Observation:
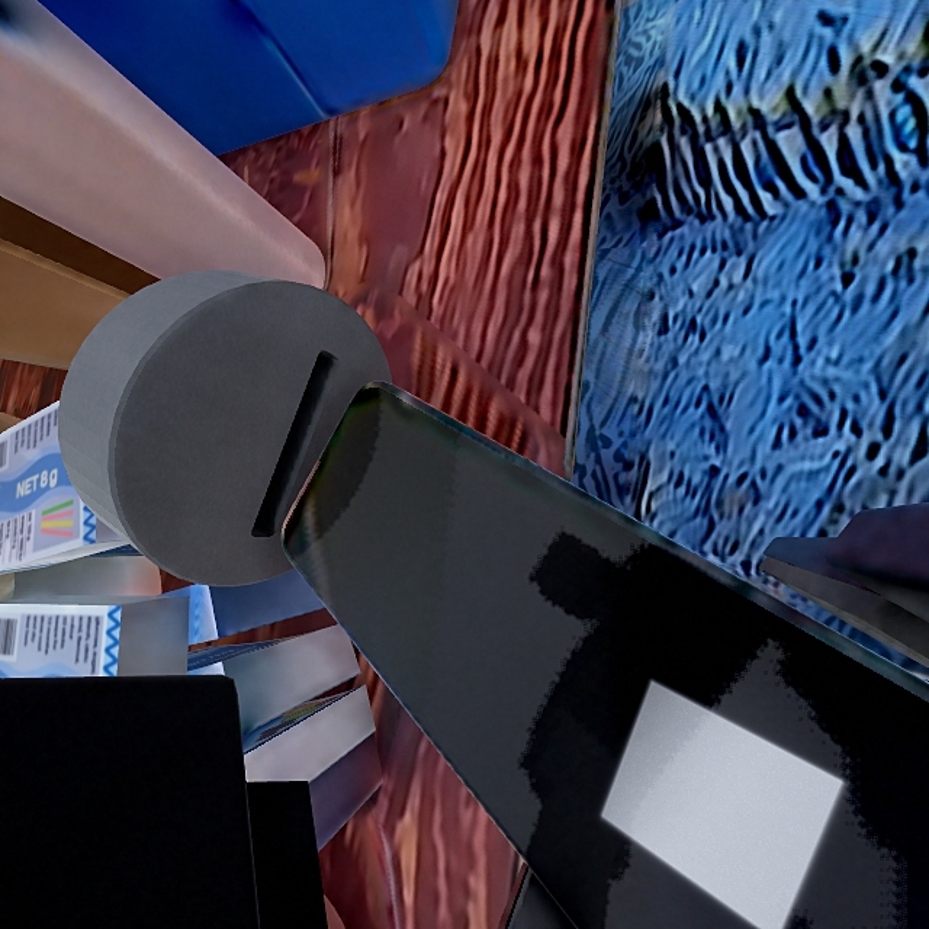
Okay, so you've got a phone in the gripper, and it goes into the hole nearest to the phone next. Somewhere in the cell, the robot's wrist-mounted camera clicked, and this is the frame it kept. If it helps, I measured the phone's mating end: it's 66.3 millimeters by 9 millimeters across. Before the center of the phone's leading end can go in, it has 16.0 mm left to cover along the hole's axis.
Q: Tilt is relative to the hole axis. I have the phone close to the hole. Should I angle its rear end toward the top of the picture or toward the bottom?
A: Top
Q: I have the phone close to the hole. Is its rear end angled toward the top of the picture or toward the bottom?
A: Bottom
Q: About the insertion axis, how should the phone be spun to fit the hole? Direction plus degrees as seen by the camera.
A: CW 3°
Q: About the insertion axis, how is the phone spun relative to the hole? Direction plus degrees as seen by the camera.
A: CCW 3°
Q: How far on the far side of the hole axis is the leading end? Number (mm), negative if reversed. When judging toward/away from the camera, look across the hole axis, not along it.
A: -1.6
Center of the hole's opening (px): [296, 445]
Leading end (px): [326, 459]
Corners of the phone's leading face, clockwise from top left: [357, 382], [375, 390], [297, 528], [276, 529]
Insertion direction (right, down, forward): [-0.85, -0.32, 0.42]
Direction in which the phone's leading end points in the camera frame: [-0.74, -0.52, 0.42]
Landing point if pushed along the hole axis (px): [292, 445]
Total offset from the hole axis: 1.6 mm
